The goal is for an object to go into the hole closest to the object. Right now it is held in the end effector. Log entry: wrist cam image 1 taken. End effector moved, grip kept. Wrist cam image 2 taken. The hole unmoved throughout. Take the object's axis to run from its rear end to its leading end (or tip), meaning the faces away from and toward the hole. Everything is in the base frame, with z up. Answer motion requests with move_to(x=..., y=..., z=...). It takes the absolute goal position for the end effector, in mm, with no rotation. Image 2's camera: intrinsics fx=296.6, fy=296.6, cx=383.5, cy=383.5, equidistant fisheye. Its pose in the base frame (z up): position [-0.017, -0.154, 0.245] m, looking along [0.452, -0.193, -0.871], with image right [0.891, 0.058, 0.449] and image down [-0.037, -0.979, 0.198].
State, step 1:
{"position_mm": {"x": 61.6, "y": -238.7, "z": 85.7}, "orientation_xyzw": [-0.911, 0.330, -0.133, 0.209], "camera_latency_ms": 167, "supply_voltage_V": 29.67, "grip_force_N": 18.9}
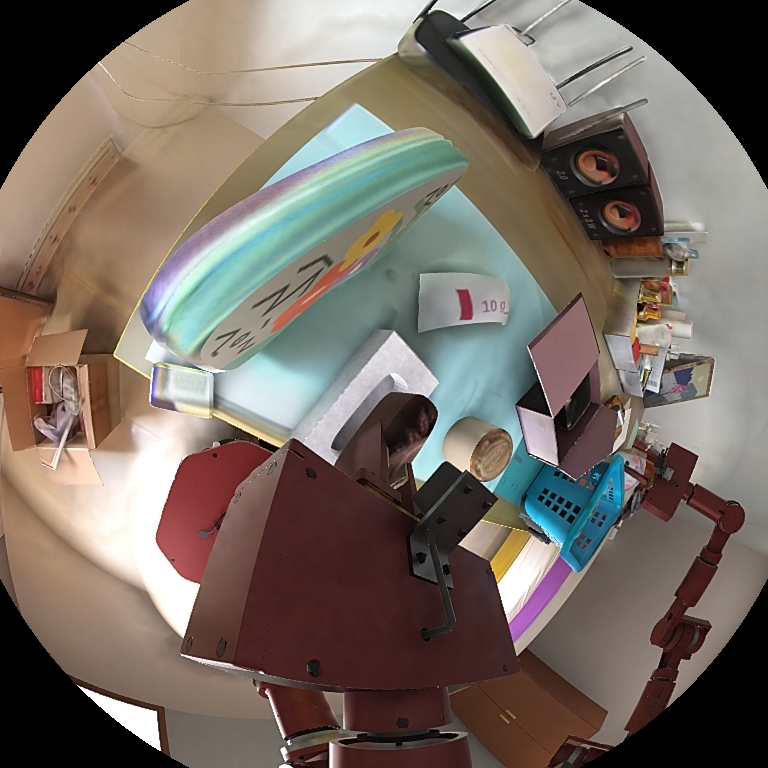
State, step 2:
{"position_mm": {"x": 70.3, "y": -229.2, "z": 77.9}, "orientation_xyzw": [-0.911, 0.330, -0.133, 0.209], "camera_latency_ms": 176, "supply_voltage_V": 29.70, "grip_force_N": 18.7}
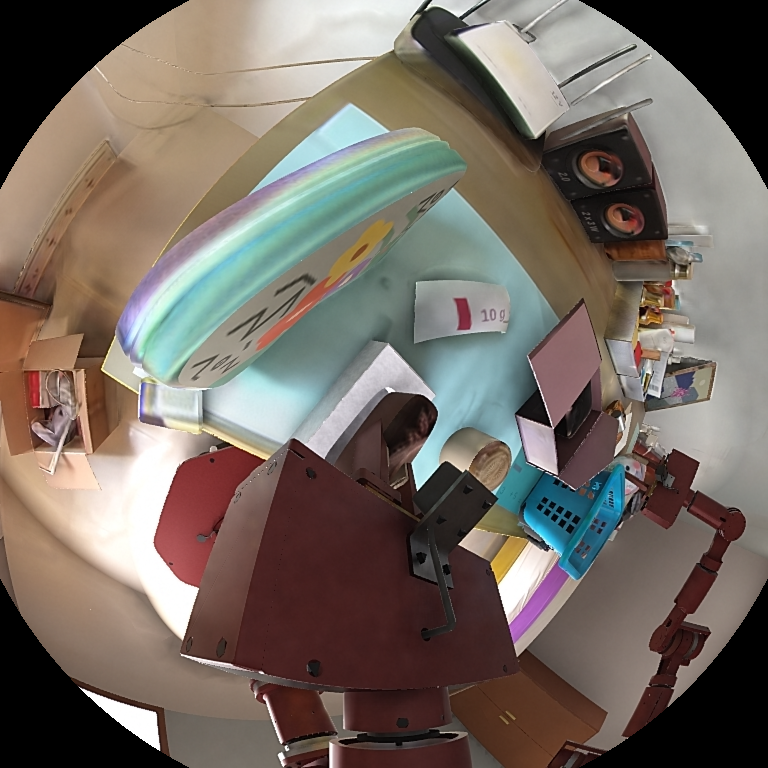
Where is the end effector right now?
{"x": 70.3, "y": -229.2, "z": 77.9}

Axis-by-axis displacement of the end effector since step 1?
{"x": 8.7, "y": 9.5, "z": -7.8}

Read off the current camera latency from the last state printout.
176 ms

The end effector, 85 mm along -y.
move_to(x=70.3, y=-314.2, z=77.9)
